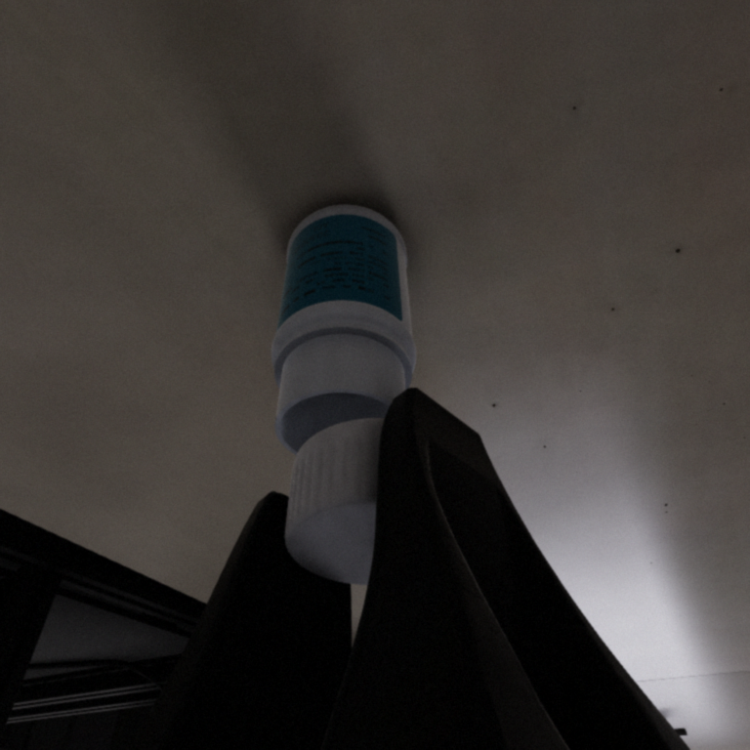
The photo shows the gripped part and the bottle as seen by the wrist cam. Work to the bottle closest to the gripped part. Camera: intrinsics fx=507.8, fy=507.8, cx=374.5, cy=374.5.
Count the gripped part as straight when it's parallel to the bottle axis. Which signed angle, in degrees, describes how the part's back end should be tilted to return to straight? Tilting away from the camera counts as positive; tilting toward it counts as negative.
+5°
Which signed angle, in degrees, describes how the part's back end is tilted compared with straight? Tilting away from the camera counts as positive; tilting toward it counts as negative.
-5°
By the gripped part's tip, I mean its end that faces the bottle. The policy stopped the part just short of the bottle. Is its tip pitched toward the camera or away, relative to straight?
Its tip is pitched away from the camera.
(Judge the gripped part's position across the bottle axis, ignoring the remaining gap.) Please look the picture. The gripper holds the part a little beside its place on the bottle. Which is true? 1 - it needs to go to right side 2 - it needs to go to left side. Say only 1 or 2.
2
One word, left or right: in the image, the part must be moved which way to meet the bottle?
left
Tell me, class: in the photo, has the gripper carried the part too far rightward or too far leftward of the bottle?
It has carried it too far rightward.
